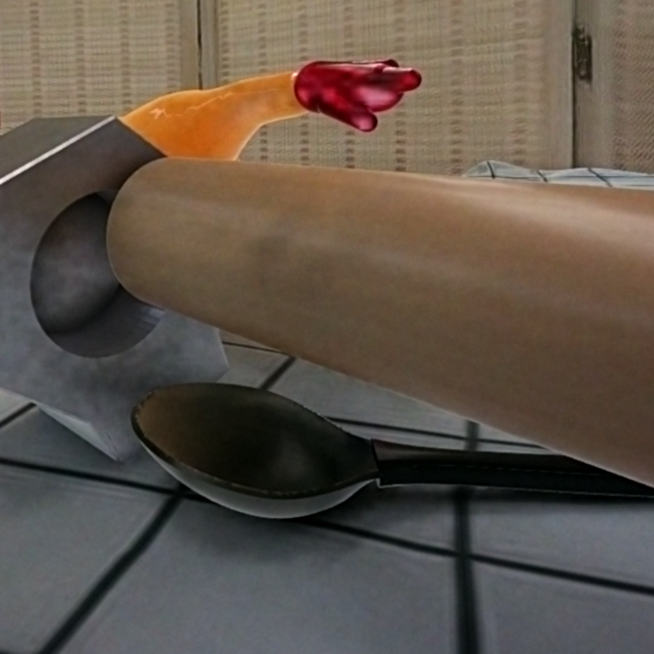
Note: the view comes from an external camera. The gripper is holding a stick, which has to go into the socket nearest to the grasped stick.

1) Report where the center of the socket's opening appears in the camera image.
[110, 273]
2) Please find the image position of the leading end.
[168, 229]
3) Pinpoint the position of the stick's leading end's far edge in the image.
[221, 244]
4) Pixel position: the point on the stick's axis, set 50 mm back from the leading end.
[392, 277]
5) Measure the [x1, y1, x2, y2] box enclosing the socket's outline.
[30, 189, 178, 357]
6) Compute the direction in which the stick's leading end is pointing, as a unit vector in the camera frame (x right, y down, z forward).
[-0.66, -0.05, 0.75]
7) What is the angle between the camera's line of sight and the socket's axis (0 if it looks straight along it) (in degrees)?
32°
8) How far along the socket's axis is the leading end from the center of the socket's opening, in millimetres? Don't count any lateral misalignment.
4.3 mm
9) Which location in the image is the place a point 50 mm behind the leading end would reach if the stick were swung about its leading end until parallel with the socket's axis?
[393, 270]
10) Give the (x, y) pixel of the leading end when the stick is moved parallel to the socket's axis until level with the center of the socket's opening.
[154, 227]
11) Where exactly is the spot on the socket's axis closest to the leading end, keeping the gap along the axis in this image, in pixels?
[123, 277]
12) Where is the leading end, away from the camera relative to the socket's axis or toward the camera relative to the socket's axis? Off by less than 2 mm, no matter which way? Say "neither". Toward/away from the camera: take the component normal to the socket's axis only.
away
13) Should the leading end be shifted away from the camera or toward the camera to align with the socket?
toward
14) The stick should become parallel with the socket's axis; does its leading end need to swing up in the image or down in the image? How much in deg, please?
down, 1°
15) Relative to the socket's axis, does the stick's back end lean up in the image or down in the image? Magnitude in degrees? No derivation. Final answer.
down, 1°
